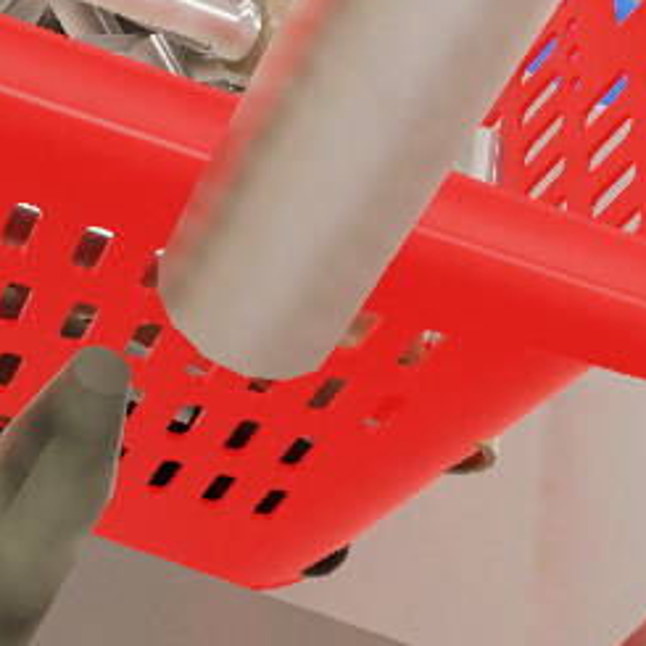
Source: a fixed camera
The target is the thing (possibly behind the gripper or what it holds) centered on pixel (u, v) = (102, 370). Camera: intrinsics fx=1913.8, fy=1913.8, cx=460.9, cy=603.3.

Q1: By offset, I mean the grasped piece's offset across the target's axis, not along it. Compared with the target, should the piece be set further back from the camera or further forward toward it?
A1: Further forward
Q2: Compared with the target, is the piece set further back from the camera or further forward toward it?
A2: Further back
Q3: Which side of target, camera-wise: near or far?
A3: Far.
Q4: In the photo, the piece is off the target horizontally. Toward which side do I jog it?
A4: The left side
